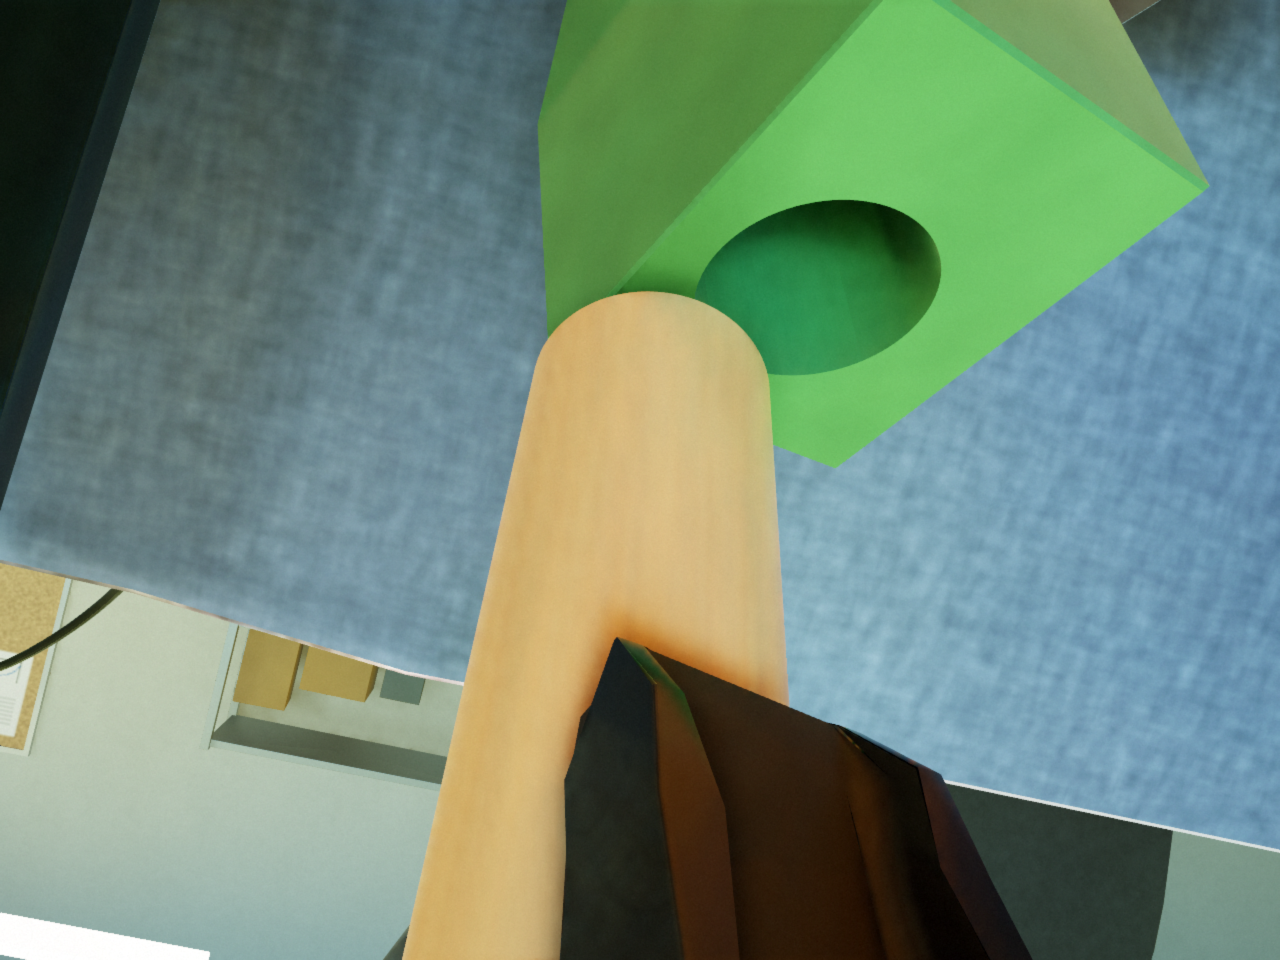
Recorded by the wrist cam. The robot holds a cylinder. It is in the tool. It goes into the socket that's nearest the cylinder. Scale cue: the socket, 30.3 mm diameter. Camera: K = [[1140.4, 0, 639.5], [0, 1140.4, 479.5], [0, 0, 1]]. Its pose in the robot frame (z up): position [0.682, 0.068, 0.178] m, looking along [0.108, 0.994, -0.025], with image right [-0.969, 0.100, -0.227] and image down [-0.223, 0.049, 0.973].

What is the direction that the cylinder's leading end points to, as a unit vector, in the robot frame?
[0.17, 0.75, -0.64]

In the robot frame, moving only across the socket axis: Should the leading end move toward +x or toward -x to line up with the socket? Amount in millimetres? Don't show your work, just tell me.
-x, 20 mm

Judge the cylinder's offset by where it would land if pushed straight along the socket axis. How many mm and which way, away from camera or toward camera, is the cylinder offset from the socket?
5 mm away from the camera.

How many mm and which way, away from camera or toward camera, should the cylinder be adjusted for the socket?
5 mm toward the camera.

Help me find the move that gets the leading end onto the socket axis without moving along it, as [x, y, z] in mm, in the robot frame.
[-19.5, -4.2, -10.7]

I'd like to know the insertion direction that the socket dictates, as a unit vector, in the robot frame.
[0.32, 0.52, -0.79]

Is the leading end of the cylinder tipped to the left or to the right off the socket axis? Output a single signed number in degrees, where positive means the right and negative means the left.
5

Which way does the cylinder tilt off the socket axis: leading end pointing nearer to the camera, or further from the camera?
Further

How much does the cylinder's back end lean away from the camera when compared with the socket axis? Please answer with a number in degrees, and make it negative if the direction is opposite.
-17
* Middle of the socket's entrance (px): (816, 295)
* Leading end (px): (650, 395)
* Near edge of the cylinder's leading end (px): (630, 291)
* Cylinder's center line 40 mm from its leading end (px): (632, 629)
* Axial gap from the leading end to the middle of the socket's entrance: 7 mm
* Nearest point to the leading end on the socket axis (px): (826, 338)
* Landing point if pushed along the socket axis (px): (645, 351)
